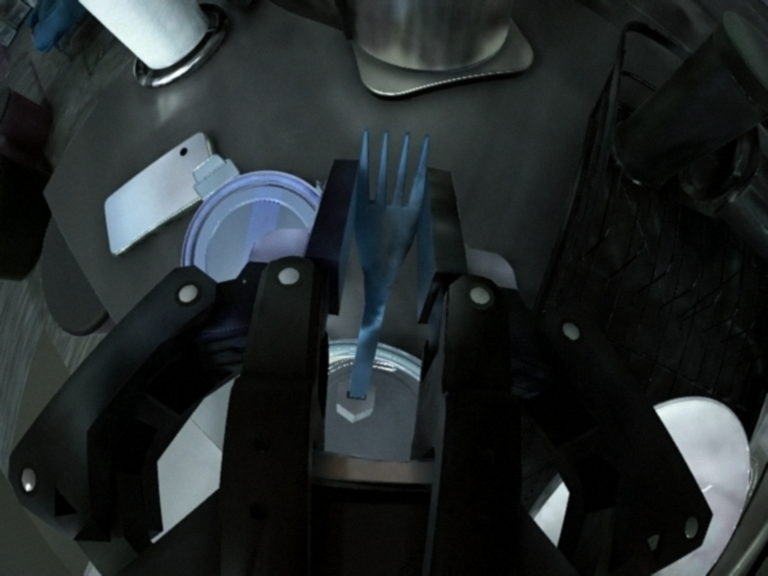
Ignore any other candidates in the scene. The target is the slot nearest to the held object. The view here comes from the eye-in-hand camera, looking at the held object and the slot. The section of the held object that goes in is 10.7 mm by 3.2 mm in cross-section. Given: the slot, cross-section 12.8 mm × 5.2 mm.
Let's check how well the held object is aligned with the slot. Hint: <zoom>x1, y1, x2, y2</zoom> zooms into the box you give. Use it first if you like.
<zoom>300, 330, 400, 430</zoom>
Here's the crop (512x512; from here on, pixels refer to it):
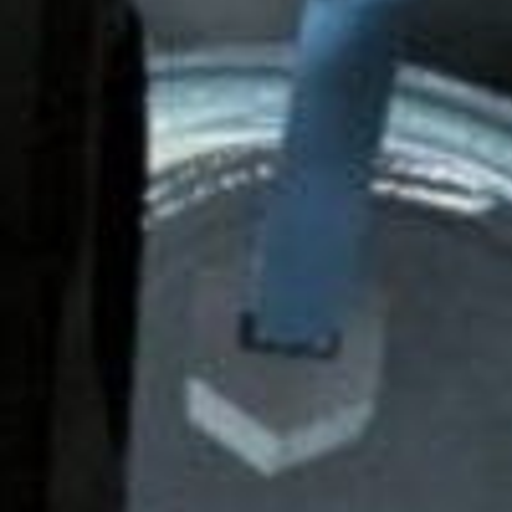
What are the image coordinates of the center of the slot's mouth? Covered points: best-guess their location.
(289, 333)
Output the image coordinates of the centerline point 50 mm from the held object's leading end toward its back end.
(323, 147)
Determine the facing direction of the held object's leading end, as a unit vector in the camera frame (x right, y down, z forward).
[-0.12, 0.63, 0.77]
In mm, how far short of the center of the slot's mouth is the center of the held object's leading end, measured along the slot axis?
Can't tell exactly from nearly end-on: roughly 7 to 32 mm. A look from the side would help.
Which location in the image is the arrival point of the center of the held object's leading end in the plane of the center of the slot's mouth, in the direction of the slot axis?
(287, 361)
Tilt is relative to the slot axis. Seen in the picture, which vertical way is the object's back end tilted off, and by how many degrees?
Up, 10°
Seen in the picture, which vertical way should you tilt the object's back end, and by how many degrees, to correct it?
Down, 10°
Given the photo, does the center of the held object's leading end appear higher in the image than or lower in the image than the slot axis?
lower
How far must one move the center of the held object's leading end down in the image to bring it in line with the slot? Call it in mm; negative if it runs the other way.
-4
